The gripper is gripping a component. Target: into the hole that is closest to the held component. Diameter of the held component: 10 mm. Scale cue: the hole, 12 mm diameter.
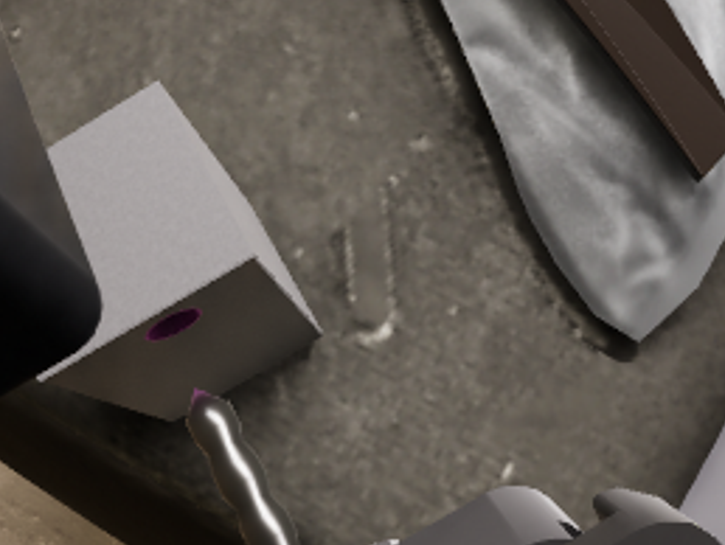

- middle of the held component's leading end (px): (194, 388)
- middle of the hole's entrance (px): (173, 324)
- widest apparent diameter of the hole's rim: 57 px
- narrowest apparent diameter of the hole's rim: 19 px
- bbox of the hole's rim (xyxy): [147, 309, 199, 339]
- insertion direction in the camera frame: [-0.46, -0.82, 0.34]
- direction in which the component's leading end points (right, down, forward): [-0.46, -0.81, 0.36]
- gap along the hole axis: 13.9 mm
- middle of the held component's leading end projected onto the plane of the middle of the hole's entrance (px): (165, 329)
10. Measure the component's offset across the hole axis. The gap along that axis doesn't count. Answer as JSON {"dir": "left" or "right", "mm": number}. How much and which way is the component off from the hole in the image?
{"dir": "left", "mm": 1.9}
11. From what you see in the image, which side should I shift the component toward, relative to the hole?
The right
